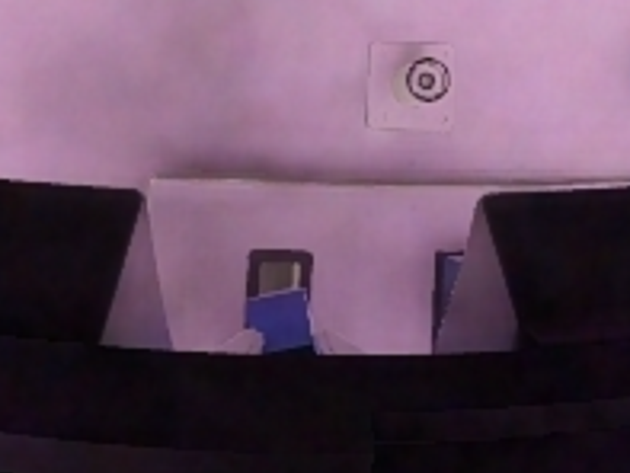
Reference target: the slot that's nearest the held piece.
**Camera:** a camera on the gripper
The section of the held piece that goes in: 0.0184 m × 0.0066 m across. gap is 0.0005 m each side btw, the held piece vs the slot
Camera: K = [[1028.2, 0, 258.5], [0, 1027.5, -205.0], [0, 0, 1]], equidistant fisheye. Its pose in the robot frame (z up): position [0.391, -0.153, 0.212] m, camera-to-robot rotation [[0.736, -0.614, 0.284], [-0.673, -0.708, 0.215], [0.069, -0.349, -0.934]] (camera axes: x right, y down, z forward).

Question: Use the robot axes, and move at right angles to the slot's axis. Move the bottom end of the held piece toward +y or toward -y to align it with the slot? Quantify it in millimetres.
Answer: 2.0 mm +y
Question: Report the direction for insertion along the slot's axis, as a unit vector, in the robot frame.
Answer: [0.00, 0.00, -1.00]
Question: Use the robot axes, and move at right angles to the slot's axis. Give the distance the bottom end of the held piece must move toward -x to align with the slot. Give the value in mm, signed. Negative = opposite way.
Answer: -1.6
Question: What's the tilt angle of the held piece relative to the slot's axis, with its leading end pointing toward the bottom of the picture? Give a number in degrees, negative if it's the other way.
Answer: -3
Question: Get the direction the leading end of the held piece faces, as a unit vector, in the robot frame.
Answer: [0.10, -0.02, -0.99]
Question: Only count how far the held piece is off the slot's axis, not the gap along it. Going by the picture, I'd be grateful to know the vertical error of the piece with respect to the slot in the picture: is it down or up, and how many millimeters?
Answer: Down, 2.6 mm
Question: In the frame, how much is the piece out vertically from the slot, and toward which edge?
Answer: 2.6 mm, toward the bottom edge
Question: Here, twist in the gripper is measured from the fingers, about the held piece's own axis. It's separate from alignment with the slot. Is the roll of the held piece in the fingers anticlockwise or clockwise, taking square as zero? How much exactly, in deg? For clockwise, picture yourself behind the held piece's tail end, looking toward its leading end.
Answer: 13 degrees anticlockwise
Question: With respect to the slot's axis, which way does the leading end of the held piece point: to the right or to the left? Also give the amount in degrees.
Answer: 5 degrees right
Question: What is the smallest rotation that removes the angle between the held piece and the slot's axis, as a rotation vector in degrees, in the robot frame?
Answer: [1, 6, 0]
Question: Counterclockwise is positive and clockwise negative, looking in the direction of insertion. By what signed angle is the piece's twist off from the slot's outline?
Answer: +14°
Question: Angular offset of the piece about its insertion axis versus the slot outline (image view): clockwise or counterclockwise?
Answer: counterclockwise
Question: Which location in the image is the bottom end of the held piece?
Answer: [288, 341]
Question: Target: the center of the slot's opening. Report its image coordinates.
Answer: [277, 312]
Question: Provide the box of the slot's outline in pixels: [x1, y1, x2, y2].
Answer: [255, 261, 300, 362]
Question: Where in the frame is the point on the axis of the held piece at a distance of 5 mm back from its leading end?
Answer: [288, 348]
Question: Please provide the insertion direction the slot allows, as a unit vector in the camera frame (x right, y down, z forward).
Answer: [-0.07, 0.35, 0.93]
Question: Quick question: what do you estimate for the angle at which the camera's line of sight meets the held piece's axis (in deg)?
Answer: 13
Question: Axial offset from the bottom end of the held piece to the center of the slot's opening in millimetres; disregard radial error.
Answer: Can't tell exactly when looking along the axis: probably 11 to 32 mm. A side view would help.
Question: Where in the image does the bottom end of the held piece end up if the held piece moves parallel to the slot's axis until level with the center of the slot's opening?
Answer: [278, 325]
